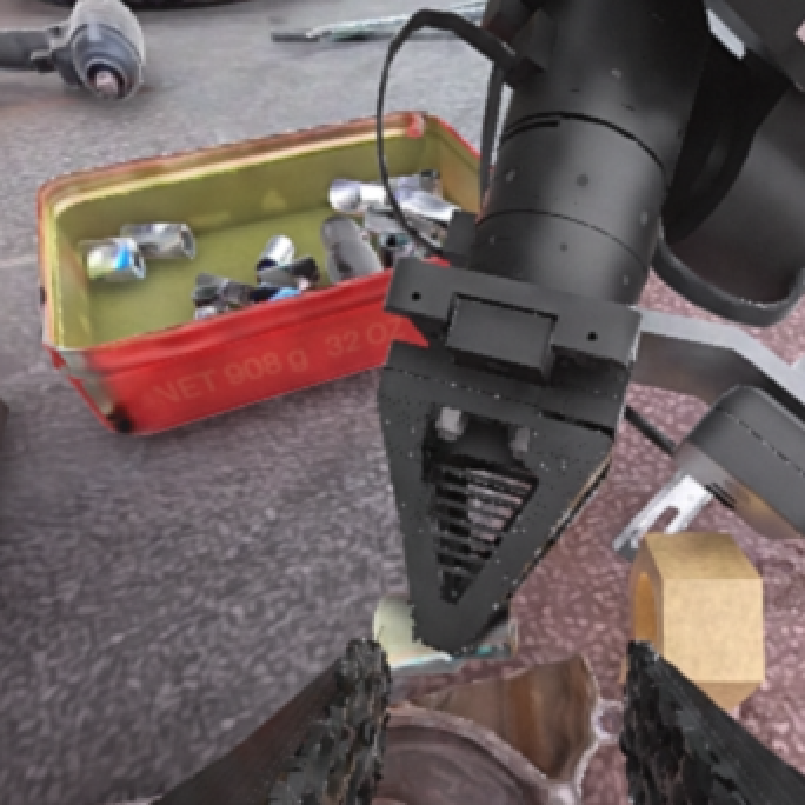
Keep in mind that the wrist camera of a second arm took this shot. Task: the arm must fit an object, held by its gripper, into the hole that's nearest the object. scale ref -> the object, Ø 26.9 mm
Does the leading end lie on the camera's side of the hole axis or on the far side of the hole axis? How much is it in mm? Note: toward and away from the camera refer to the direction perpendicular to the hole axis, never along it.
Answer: Can't tell exactly from this view: somewhere between 9.0 mm to the camera's side and 6.0 mm to the far side. I'd look again from closer, or from another side.
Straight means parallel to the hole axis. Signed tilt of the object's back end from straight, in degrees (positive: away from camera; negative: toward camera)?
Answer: +9°
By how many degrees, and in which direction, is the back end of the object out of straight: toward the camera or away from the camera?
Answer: 9°, away from the camera
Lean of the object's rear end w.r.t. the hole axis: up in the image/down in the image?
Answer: Down
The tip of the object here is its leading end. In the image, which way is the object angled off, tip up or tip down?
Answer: Tip up
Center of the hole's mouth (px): [644, 621]
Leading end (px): [513, 628]
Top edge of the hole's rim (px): [642, 572]
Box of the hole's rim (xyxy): [634, 572, 656, 671]
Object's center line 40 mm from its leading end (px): [395, 633]
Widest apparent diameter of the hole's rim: 98 px
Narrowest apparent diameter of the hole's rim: 22 px
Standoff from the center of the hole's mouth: 42.5 mm
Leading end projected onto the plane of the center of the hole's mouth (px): [644, 628]
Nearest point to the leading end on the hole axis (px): [513, 621]
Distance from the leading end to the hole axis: 2.3 mm
